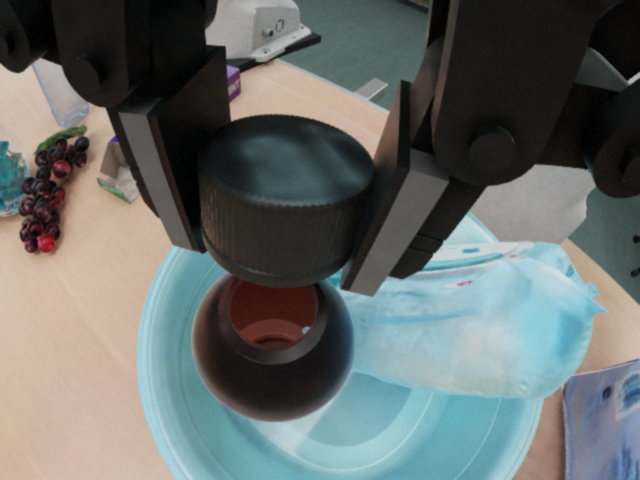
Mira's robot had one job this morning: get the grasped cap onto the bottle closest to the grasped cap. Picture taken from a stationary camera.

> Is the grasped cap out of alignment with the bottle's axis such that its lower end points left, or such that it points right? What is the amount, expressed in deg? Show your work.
Lower end at (279, 225)
10 mm back along its center line: (284, 184)
If it were straight, that would be at (281, 193)
The difference has a component of 2.9 px right
At about 5.68 px/mm, that's 2.9 / 5.68 = 0.5 mm
Its top leans asin(0.5 / 10) = 3° that way, so its lower end points left
Final answer: Left, 3°
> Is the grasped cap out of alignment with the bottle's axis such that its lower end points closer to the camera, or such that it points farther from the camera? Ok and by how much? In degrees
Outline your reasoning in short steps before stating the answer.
If it were straight, the grasped cap would be seen about 33° from end-on
It's seen about 47° from end-on
Its top leans 47 - 33 = 14° farther from the camera, so its lower end points closer to the camera
Final answer: Closer, 14°
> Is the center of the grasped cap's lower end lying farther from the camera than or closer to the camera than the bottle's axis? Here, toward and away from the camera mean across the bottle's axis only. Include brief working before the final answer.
Lower end at (279, 225), bottle at (272, 309)
Gap along the axis ≈ 36.1 mm
Pushed straight on, it lands at (276, 292)
Its miss has a component of 16.5 px farther from the camera
Scale that way ≈ 3.2 px/mm
Offset = 16.5 / 3.2 = 5.2 mm
Final answer: Farther
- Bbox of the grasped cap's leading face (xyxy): [202, 180, 355, 288]
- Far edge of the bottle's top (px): (273, 259)
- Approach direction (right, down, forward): [-0.13, 0.51, 0.85]
